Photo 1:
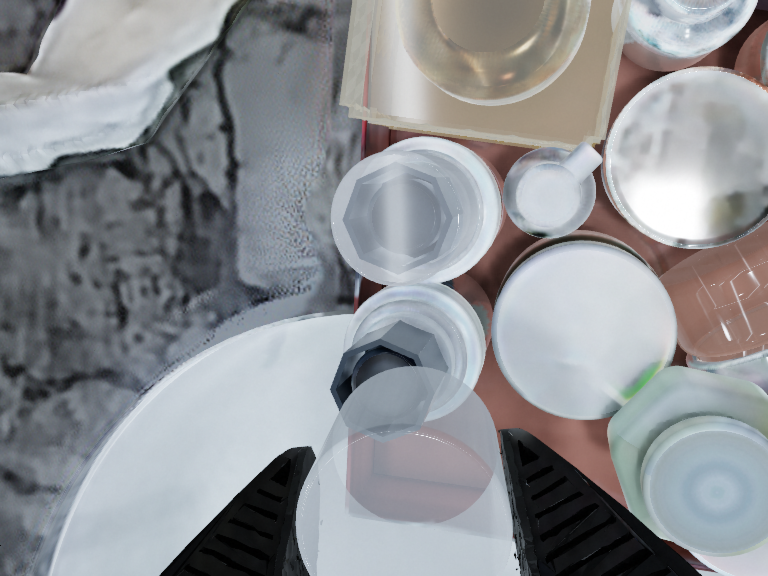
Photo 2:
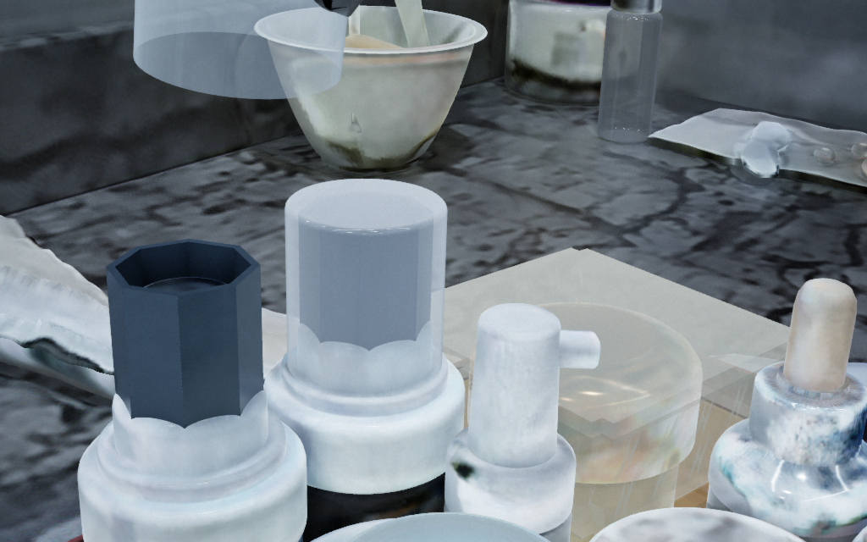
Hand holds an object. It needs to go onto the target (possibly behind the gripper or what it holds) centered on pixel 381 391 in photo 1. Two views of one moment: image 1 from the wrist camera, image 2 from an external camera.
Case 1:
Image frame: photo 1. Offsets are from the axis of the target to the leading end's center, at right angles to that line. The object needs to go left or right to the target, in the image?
Left
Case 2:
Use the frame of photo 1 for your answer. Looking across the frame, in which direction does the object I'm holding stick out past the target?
To the right.
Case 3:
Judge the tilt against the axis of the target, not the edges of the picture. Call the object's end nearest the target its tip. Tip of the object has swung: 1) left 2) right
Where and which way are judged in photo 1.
1
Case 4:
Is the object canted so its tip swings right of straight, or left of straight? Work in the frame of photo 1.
Left
